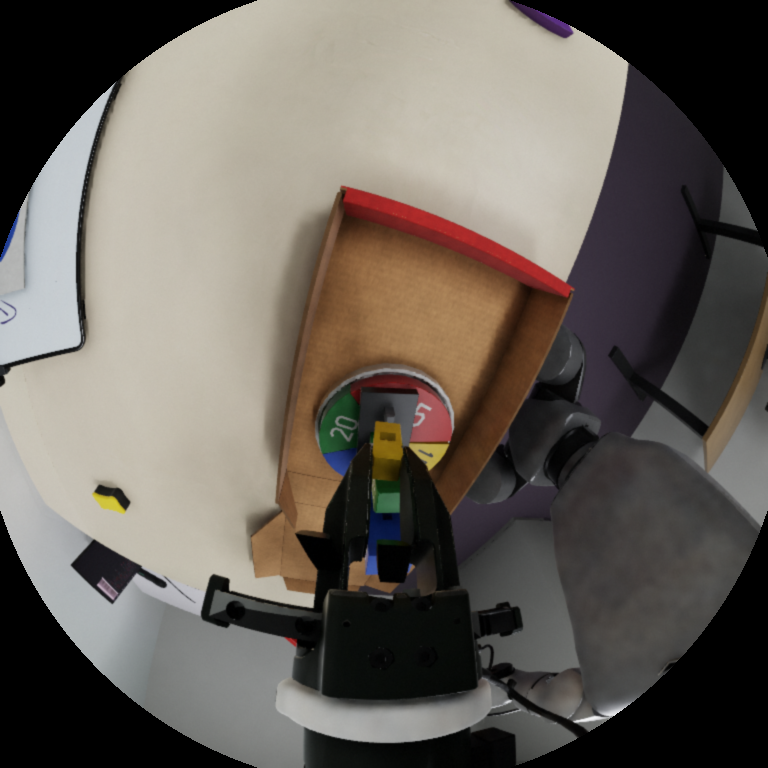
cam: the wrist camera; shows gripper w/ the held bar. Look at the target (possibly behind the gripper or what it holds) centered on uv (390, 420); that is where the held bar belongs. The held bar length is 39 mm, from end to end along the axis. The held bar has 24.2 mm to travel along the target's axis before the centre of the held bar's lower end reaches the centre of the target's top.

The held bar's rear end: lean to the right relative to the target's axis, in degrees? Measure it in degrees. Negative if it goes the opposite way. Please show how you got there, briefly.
Leading end at (386, 433)
30 mm back along its center line: (386, 459)
If it were straight, that would be at (392, 469)
The difference has a component of 4.5 px to the left
At about 2.06 px/mm, that's 4.5 / 2.06 = 2.2 mm
Its rear end leans asin(2.2 / 30) = 4° that way, so its leading end points to the right
=> -4

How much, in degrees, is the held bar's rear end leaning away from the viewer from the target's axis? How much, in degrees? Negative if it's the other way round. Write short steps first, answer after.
If it were straight, the held bar would be seen about 38° from end-on
It's seen about 25° from end-on
Its rear end leans 38 - 25 = 13° toward the viewer, so its leading end points away from the viewer
=> -13

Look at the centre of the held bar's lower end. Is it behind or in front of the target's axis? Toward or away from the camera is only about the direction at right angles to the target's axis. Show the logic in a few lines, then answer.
Leading end at (386, 433), target at (390, 420)
Gap along the axis ≈ 24.2 mm
Pushed straight on, it lands at (382, 410)
Its miss has a component of 10.8 px toward the viewer
Scale that way ≈ 1.25 px/mm
Offset = 10.8 / 1.25 = 8.6 mm
=> in front

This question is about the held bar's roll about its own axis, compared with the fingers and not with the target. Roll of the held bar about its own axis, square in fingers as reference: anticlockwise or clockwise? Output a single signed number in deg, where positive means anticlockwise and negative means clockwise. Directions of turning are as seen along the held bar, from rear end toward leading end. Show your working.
Across its leading end, its midline runs from (374, 431) to (398, 434)
Square in the fingers, that would run from (374, 432) to (398, 434)
So it's rolled about 1° clockwise
=> -1

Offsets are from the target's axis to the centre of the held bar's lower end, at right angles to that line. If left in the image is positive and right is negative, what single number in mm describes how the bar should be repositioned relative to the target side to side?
-4.0 mm

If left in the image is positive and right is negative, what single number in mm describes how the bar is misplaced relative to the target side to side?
+4.0 mm

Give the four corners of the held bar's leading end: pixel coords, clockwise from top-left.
(375, 420), (400, 423), (396, 445), (372, 442)

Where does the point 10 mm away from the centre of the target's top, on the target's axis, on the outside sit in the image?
(392, 429)

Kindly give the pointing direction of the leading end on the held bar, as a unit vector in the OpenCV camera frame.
[0.01, -0.26, 0.96]
